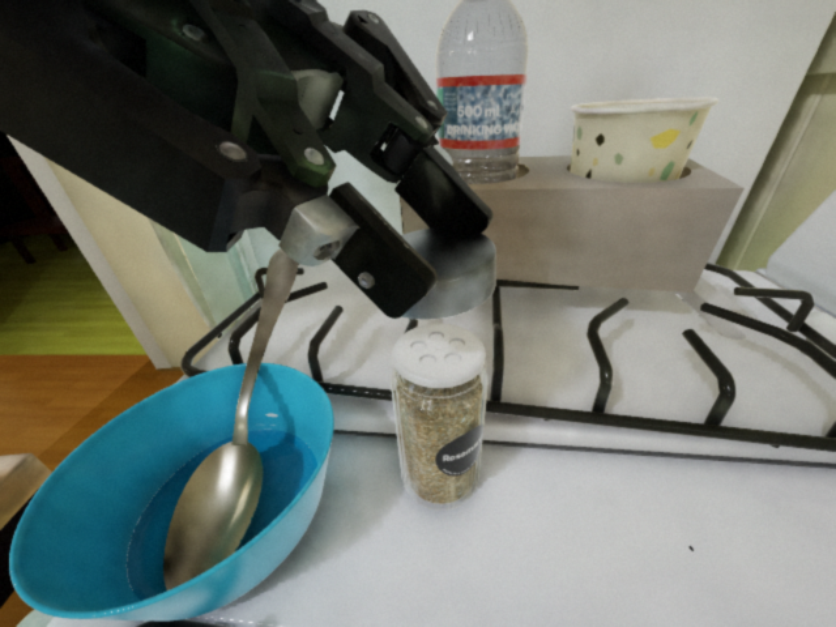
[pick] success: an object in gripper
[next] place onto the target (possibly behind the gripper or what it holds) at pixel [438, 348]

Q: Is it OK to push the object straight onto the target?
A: No. Tilt the object's top 5 degrees right and 3 degrees away from the camera, pivoting on its lower end. Shift the object 1.1 mm right and 1.2 mm toward the camera. Then guide it straight on.
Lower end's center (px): (434, 284)
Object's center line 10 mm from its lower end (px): (431, 260)
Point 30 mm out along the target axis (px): (437, 284)
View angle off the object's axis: 60 degrees
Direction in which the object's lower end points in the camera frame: [0.13, 0.81, 0.57]
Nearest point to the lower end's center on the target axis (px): (437, 286)
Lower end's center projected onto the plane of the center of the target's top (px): (435, 346)
